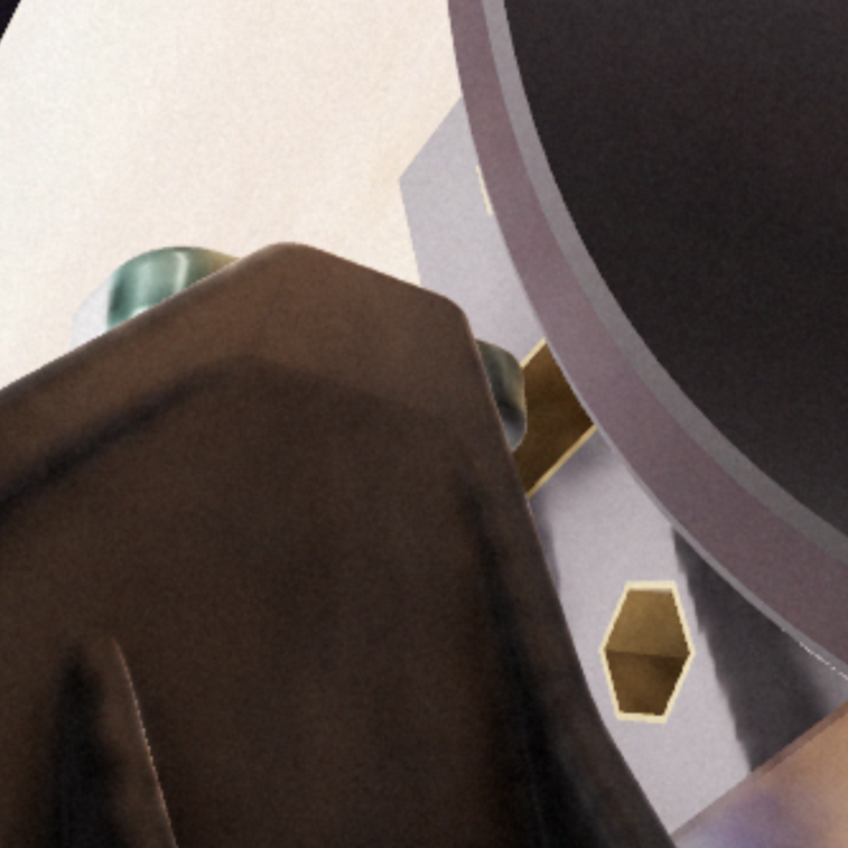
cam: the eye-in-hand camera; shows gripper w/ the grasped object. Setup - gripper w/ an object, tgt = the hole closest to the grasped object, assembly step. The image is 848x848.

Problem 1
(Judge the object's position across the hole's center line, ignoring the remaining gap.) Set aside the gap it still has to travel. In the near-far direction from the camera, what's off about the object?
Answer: It's too near the camera.
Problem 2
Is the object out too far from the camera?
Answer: No
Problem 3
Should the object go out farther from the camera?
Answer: Yes
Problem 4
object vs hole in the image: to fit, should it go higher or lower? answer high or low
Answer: high
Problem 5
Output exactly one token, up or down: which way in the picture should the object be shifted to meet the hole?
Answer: up
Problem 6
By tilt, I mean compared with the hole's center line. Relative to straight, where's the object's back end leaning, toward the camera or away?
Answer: It's leaning toward the camera.
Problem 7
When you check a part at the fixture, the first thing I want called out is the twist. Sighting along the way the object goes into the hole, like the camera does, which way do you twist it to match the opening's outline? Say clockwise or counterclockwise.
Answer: counterclockwise
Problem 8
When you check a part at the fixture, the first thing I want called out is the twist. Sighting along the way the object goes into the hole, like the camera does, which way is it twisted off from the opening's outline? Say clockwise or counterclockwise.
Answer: clockwise
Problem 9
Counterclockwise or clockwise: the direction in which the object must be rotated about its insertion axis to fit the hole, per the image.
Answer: counterclockwise
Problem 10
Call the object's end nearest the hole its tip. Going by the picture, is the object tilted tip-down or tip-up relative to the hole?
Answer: tip-down
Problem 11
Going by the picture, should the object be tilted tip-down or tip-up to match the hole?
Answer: tip-up
